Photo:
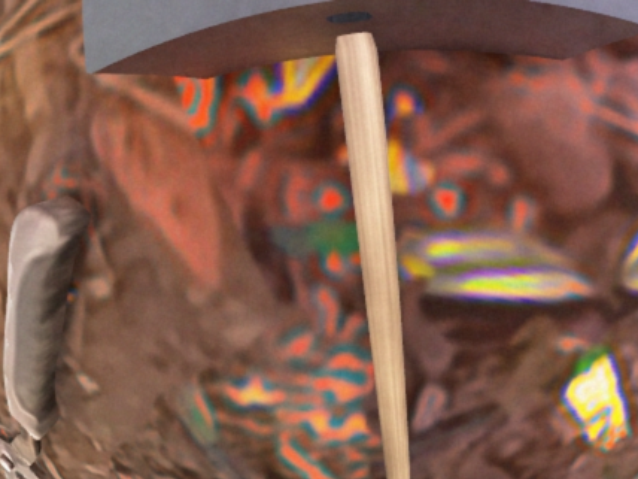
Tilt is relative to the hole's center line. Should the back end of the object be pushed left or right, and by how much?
Left, 3°

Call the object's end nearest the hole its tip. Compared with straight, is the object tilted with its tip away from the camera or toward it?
It's tilted with its tip toward the camera.

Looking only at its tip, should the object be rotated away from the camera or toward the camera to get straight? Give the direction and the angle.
Away from the camera, 4°

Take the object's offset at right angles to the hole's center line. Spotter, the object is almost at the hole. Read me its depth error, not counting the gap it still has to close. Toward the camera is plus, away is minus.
+1.5 mm

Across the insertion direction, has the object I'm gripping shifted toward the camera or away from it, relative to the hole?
It has shifted toward the camera.

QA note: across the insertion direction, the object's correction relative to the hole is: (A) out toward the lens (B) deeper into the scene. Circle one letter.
B
